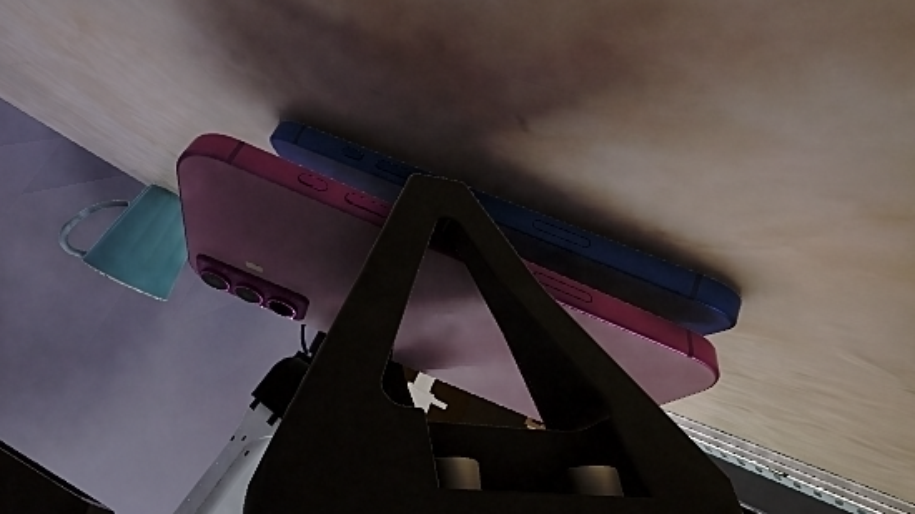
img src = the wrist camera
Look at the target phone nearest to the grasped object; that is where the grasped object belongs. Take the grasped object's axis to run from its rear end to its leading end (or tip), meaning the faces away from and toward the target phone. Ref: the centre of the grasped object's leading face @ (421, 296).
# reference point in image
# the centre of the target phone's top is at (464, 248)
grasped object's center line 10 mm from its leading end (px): (413, 325)
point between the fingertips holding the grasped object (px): (392, 262)
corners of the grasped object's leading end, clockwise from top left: (188, 115), (741, 348), (574, 414), (201, 260)
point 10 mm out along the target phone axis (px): (453, 273)
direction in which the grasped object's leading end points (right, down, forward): [0.29, -0.73, 0.62]
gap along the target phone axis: 24.7 mm
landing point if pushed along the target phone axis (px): (454, 226)
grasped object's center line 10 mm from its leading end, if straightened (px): (407, 326)
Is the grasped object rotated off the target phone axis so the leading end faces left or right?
left
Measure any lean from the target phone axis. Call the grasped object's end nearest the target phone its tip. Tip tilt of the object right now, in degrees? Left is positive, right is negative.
+8°
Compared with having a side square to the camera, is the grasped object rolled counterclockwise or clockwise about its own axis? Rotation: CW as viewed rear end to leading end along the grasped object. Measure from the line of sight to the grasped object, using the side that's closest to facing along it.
clockwise
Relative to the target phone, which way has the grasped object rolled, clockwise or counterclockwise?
clockwise
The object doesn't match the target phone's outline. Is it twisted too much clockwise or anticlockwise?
clockwise
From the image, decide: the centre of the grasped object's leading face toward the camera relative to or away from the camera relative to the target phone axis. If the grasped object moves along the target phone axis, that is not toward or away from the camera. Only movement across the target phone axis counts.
toward
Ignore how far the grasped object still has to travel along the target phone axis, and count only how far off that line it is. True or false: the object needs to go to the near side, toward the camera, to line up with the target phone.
False
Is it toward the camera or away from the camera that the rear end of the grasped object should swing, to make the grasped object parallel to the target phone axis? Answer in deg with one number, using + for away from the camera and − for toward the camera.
22
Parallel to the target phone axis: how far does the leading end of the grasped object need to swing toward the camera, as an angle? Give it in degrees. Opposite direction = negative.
22
